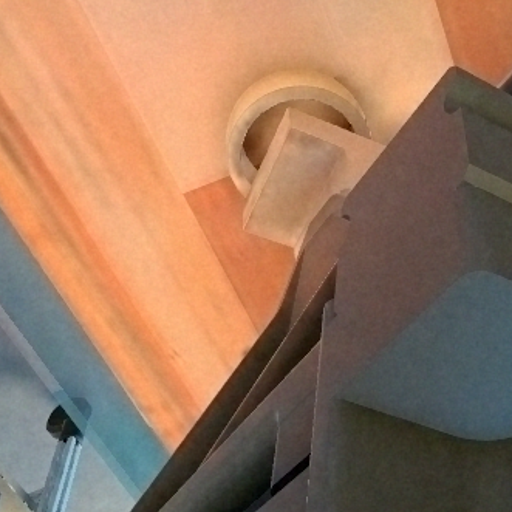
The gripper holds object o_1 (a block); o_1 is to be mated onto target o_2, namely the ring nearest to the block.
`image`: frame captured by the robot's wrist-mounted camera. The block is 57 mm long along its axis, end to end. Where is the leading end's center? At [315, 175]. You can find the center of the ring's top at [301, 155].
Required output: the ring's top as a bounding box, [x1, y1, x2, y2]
[226, 85, 372, 220]
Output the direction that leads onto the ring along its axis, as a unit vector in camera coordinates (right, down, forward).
[-0.17, -0.41, 0.90]
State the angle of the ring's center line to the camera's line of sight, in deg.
23.8°
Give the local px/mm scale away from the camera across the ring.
3.3
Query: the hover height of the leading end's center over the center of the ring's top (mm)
12.2 mm
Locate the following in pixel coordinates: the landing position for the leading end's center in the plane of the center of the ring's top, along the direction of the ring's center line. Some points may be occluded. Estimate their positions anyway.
[311, 156]
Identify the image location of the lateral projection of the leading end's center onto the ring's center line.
[304, 173]
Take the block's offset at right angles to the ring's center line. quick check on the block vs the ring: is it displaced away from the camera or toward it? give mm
away from the camera, 1.1 mm
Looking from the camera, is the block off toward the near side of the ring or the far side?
Far side
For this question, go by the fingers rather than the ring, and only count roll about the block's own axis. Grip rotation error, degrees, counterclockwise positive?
+3.4°
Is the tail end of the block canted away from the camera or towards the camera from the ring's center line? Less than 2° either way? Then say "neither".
neither
